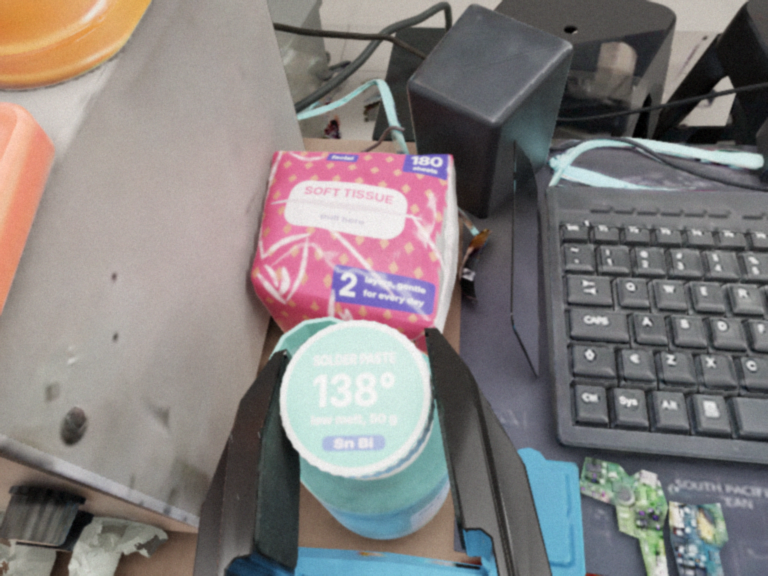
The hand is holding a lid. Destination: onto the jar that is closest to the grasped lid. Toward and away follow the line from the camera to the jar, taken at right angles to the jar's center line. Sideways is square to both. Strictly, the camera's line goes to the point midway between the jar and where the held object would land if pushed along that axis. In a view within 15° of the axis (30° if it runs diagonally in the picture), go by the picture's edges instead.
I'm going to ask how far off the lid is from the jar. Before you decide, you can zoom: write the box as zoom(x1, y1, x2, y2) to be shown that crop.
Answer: zoom(170, 120, 600, 550)
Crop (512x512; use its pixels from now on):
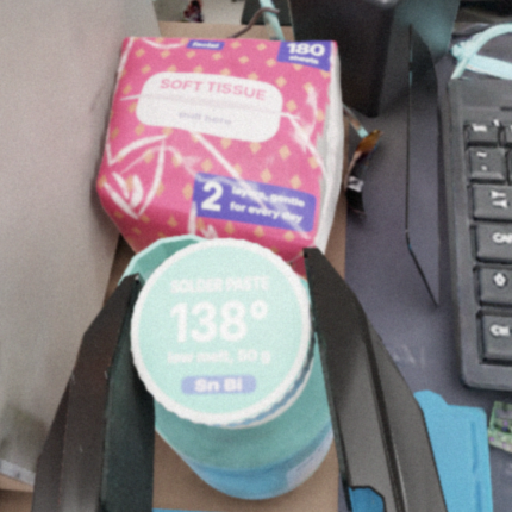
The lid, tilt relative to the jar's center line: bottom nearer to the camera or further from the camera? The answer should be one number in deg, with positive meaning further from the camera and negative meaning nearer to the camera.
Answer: 9
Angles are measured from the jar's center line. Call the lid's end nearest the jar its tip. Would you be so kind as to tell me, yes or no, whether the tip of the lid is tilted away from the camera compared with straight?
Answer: Yes
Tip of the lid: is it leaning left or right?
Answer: Right.
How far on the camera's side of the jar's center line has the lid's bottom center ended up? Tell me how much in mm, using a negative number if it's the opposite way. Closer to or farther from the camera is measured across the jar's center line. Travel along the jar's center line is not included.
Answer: 20.3
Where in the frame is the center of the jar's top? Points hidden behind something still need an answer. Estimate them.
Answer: (179, 290)
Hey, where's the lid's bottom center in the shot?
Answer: (229, 335)
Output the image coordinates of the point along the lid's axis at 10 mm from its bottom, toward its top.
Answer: (221, 327)
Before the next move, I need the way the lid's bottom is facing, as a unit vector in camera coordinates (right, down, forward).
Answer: [0.13, 0.35, 0.93]
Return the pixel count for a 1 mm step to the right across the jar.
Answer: 4.0
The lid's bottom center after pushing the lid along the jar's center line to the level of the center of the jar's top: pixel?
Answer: (234, 352)
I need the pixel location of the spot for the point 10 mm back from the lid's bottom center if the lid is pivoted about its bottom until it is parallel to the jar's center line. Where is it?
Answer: (224, 318)
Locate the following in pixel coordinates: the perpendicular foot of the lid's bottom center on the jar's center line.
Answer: (171, 270)
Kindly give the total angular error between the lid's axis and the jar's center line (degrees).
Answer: 12
